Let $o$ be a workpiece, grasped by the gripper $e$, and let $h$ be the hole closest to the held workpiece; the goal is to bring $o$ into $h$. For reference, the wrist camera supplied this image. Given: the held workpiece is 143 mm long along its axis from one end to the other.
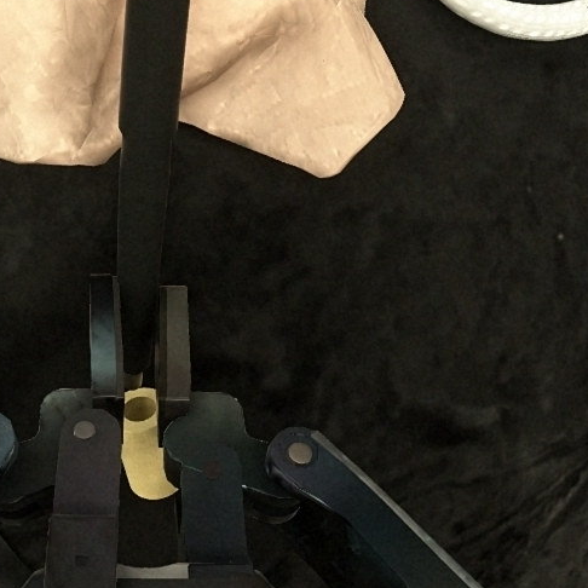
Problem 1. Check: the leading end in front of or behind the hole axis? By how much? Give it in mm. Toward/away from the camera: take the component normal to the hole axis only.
0.6 mm in front
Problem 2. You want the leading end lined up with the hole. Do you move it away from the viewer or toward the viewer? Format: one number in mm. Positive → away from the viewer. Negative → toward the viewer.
0.6
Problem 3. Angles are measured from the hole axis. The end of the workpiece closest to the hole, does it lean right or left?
It leans left.
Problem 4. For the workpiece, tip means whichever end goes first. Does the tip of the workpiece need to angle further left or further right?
Further right
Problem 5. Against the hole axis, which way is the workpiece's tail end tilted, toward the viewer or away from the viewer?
Toward
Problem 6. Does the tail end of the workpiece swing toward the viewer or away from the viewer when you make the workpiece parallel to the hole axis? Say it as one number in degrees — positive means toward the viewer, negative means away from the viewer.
-21
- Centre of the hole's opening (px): x=139, y=408
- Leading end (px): x=132, y=381
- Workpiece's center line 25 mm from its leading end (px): x=134, y=335
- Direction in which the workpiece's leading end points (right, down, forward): [-0.10, 0.51, 0.85]
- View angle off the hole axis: 47 deg
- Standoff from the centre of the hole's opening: 12.3 mm
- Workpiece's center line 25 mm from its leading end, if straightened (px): x=115, y=315
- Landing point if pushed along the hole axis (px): x=139, y=410
